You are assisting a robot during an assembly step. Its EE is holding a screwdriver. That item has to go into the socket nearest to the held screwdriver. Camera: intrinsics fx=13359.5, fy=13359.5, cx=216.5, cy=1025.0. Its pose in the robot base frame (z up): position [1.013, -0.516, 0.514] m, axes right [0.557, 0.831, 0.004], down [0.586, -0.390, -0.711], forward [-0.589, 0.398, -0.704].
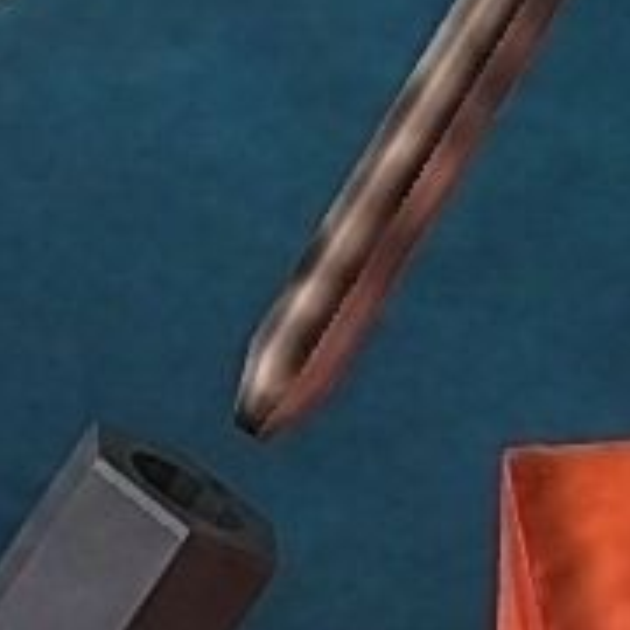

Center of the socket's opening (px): [187, 491]
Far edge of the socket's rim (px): [196, 477]
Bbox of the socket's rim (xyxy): [131, 452, 243, 531]
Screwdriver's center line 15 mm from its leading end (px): [404, 175]
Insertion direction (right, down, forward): [-0.54, 0.79, 0.28]
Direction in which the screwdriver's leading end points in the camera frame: [-0.51, 0.85, 0.10]
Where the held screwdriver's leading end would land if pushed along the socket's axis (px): [194, 515]
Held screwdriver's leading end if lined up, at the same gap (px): [241, 410]
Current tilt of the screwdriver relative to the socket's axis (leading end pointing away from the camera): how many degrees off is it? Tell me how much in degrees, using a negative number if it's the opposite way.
-11
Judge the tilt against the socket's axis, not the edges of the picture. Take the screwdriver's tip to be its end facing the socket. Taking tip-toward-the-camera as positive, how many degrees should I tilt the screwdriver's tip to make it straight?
-11 degrees
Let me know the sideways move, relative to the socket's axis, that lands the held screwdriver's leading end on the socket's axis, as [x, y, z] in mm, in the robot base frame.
[-2.7, 1.4, -1.2]
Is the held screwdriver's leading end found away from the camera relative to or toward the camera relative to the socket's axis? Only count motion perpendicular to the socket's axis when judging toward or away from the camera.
Toward
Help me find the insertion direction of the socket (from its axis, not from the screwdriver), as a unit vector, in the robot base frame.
[0.00, -0.65, -0.76]
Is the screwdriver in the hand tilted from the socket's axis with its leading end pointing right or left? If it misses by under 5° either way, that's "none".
none
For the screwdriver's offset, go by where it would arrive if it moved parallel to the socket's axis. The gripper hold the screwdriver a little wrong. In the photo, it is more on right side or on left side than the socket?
Right side
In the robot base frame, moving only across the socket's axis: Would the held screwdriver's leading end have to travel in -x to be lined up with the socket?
Yes
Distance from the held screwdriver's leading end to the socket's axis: 3.2 mm
